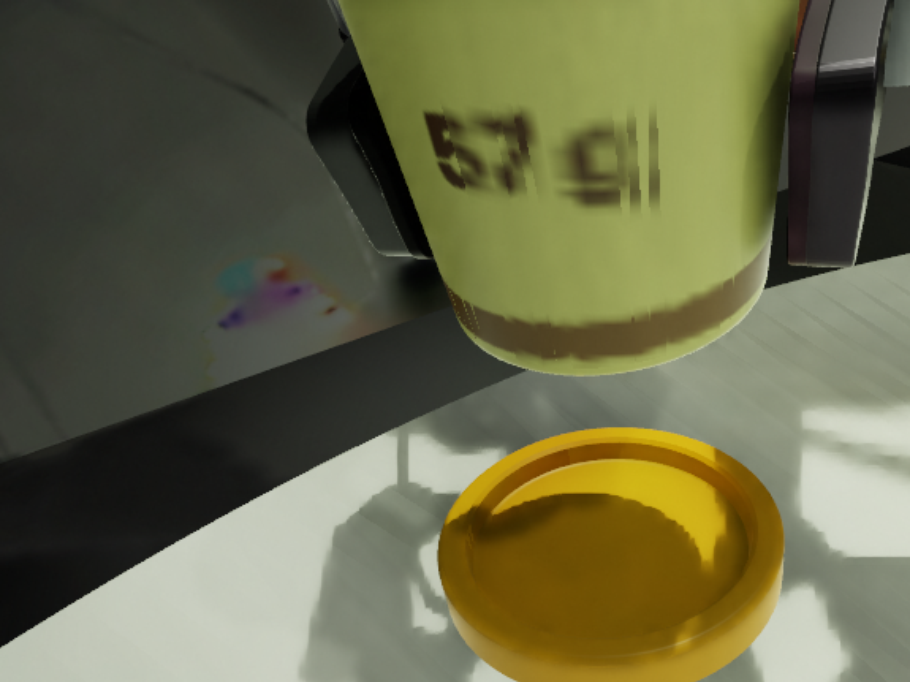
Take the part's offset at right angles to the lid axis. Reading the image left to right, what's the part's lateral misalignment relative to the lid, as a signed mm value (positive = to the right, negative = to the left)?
+3.4 mm

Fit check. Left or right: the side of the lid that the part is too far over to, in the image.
Right

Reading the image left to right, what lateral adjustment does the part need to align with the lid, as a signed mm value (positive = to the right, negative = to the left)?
-3.4 mm

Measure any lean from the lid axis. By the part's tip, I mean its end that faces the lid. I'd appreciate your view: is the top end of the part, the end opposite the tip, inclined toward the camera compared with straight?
Yes

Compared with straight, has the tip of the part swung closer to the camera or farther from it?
farther

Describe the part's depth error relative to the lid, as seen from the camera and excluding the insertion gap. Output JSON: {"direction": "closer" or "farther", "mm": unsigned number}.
{"direction": "farther", "mm": 3.1}

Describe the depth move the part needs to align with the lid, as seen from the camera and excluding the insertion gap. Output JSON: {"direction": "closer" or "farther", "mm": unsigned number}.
{"direction": "closer", "mm": 3.1}

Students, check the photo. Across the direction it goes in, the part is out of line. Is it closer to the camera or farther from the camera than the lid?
Farther

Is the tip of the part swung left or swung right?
It's swung right.
